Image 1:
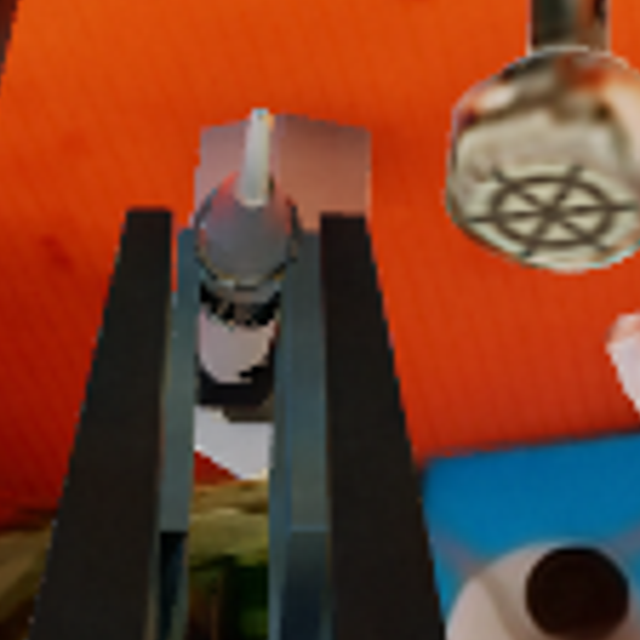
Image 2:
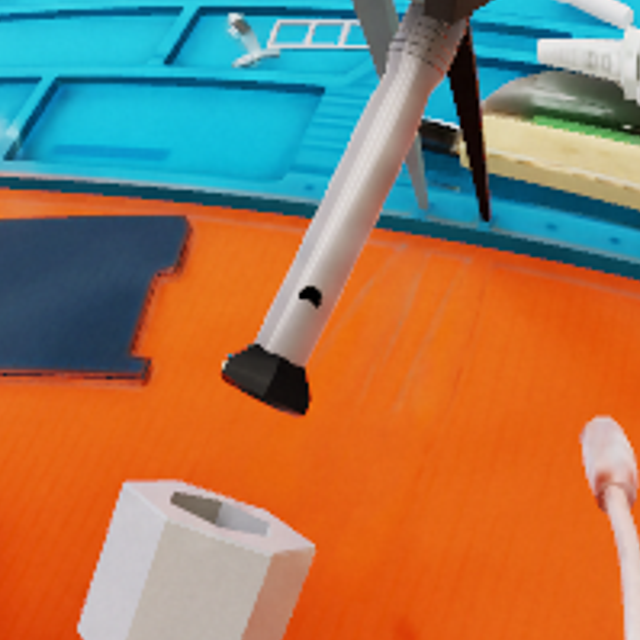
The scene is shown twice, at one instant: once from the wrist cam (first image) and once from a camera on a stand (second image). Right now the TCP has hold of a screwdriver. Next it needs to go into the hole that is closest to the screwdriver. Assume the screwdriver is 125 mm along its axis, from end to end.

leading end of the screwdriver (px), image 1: (231, 356)
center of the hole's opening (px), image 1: (249, 364)
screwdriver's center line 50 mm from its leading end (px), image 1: (239, 294)
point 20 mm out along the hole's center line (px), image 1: (232, 356)
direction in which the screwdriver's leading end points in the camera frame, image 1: [0.07, 0.31, 0.95]
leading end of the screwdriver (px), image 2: (258, 397)
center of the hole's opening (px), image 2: (221, 513)
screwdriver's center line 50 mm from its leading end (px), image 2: (403, 93)
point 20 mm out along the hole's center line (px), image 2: (264, 386)
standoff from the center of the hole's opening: 18.2 mm
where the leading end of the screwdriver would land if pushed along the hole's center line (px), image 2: (220, 512)
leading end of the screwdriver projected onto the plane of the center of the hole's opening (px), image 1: (247, 364)
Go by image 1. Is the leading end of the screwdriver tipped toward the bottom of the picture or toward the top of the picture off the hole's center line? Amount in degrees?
down, 4°
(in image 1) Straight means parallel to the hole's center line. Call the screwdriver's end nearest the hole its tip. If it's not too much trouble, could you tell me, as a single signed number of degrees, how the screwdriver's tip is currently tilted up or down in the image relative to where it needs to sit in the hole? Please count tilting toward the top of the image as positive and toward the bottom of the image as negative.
-4°
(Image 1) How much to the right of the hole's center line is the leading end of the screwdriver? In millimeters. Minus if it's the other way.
-0.3
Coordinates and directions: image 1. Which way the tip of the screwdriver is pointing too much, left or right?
It points too much to the left.
